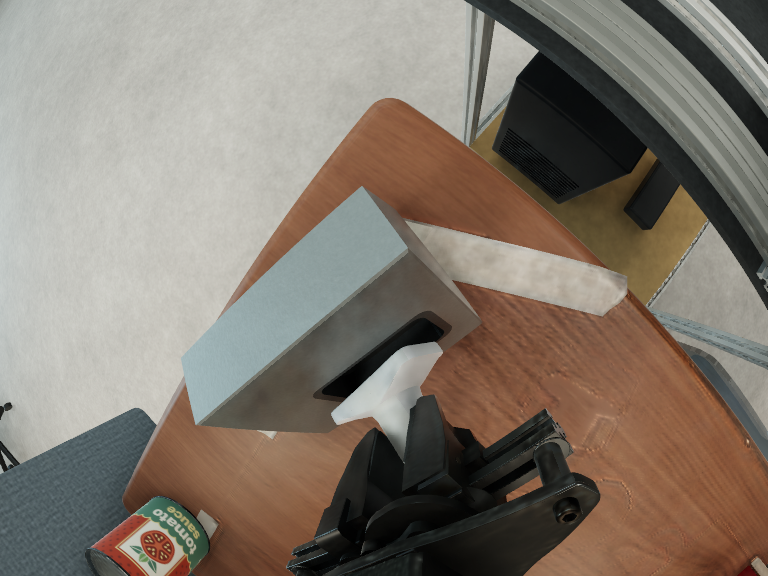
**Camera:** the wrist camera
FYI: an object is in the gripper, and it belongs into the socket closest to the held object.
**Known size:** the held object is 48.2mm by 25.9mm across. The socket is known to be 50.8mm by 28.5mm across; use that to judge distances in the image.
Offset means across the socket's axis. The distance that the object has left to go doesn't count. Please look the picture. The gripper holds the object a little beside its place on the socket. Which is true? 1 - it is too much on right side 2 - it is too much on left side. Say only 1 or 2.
2
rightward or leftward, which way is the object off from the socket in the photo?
leftward
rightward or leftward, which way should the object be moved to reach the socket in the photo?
rightward
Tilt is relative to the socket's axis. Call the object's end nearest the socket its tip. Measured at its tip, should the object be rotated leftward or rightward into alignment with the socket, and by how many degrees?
Rightward, 3°
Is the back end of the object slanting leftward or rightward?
It slants rightward.
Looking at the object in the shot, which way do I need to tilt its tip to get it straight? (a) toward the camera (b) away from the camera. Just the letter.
b
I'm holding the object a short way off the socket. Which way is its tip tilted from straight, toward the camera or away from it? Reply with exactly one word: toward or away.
toward
